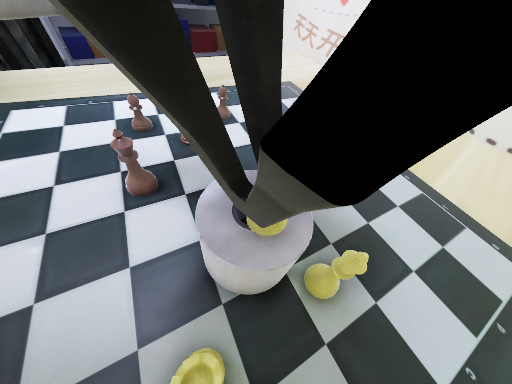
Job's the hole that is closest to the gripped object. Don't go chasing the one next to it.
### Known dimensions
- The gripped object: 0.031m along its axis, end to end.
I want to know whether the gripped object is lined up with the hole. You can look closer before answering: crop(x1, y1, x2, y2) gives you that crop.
crop(230, 190, 330, 290)
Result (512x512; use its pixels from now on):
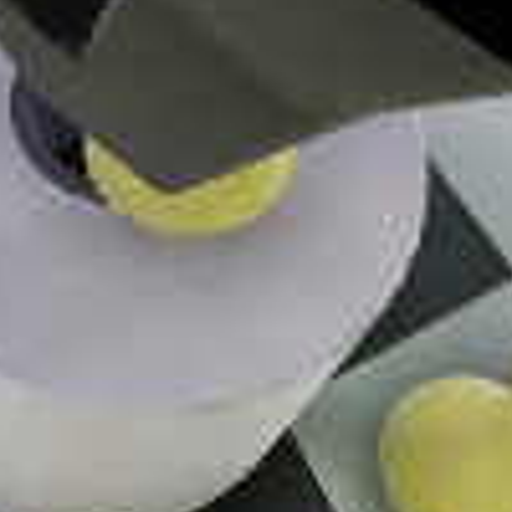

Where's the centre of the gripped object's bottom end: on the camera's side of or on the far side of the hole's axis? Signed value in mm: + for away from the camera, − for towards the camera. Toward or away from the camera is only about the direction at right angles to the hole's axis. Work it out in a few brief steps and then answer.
Bottom at (188, 147), hole at (134, 103)
Gap along the axis ≈ 1.5 mm
Pushed straight in, it lands at (185, 157)
Its miss has a component of 37.9 px towards the camera
Scale that way ≈ 9.9 px/mm
Offset = 37.9 / 9.9 = 3.8 mm
Answer: -3.8

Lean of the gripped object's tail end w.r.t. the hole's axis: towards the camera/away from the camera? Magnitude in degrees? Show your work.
If it were straight, the gripped object would be seen about 33° from end-on
It's seen about 28° from end-on
Its tail end leans 33 - 28 = 5° towards the camera, so its bottom points away from the camera
Answer: Towards, 5°

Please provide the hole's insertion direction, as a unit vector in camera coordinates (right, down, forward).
[-0.13, 0.63, 0.76]

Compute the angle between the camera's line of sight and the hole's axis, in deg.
35°

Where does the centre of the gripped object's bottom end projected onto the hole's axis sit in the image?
(136, 93)
